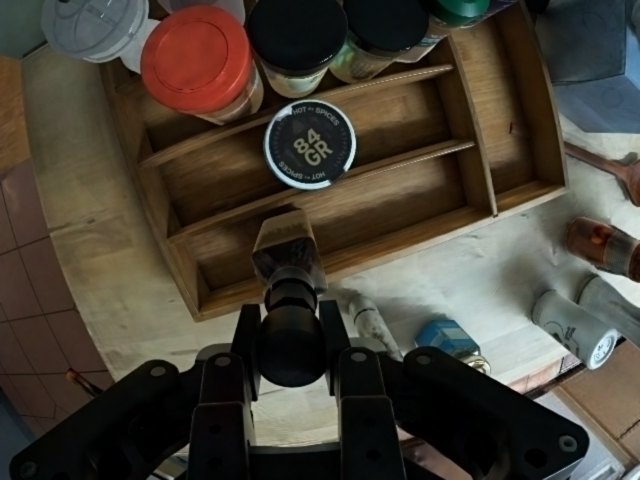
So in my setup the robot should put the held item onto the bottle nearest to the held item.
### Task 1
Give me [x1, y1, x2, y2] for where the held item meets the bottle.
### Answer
[220, 260, 340, 380]
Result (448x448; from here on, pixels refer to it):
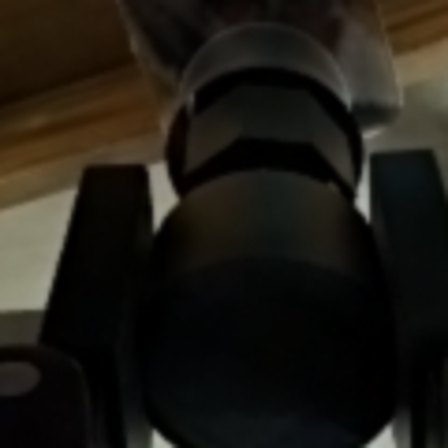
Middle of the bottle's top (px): (266,216)
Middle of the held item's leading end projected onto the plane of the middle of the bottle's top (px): (264,228)
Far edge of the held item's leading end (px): (269,365)
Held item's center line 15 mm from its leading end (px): (267,350)
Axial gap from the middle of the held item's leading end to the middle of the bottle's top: 9.7 mm
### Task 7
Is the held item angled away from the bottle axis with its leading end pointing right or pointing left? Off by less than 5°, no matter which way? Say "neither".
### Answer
neither
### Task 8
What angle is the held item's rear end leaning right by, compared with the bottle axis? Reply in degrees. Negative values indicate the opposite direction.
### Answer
0
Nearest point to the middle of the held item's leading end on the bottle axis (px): (267,259)
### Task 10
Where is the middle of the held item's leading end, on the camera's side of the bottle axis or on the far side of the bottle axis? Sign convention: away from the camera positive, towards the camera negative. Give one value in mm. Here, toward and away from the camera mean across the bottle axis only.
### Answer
1.6
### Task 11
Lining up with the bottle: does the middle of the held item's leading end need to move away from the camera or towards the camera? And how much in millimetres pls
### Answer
1.6 mm towards
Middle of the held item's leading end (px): (265,271)
